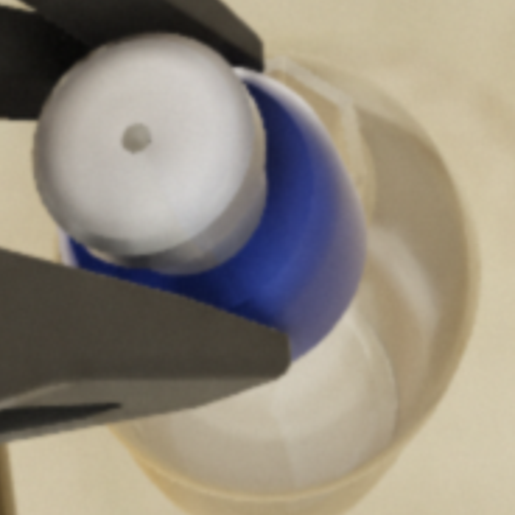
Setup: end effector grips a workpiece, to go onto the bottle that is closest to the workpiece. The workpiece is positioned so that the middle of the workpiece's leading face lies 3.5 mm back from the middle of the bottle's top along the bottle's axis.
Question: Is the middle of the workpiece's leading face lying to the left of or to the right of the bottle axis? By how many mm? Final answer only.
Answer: Left, 3.4 mm

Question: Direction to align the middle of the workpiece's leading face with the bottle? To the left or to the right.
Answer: Right

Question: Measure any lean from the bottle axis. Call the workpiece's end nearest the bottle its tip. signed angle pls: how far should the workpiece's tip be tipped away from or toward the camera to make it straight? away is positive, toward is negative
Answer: +4°

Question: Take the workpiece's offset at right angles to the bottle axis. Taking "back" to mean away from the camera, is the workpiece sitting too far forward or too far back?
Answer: too far forward

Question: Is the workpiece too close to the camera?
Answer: Yes.

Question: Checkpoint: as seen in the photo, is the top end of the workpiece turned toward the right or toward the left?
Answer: left

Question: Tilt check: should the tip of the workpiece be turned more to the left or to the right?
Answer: left

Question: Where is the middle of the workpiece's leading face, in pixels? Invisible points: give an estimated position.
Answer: x=231, y=247

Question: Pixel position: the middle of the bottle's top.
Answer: x=262, y=156

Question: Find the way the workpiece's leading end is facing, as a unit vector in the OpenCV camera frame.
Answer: [0.31, 0.17, 0.93]

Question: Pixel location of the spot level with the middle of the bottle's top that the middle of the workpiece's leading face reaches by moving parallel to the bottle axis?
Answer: x=232, y=256
